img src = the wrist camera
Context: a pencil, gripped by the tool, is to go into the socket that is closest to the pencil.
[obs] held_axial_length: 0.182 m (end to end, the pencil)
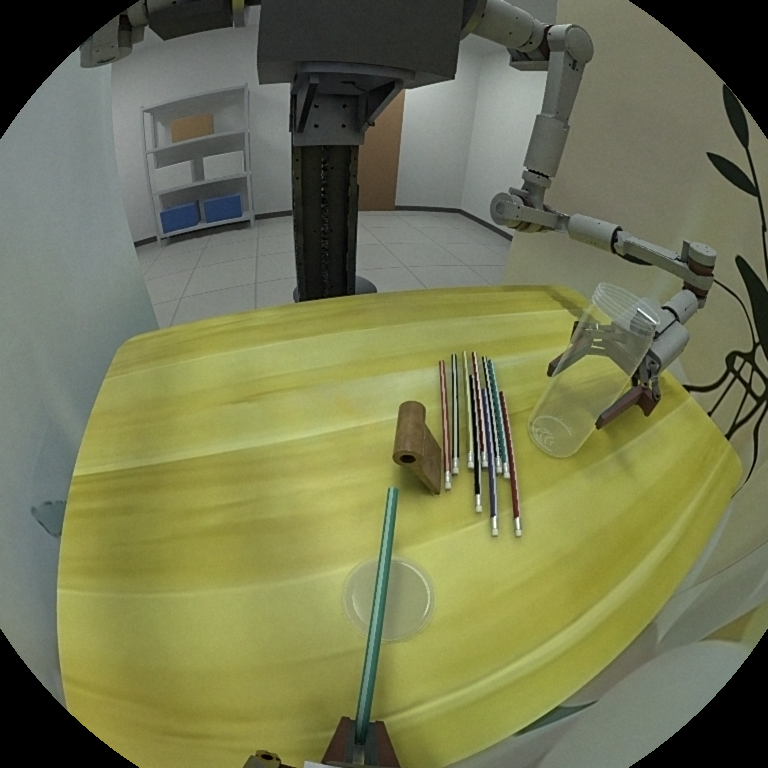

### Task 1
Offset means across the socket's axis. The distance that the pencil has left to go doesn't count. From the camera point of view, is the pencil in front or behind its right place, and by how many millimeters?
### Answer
In front, 8.5 mm
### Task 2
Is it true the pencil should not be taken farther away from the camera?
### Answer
No
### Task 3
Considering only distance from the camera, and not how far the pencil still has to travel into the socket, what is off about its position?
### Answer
It is too close to the camera
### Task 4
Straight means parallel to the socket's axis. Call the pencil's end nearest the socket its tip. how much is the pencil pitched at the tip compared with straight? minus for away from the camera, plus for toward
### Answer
-3°
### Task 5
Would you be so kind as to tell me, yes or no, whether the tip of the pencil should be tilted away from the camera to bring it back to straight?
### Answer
No
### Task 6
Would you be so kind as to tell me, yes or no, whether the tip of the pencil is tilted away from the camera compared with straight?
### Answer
Yes
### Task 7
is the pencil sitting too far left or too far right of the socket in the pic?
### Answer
too far left
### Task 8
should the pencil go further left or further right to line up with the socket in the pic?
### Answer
further right
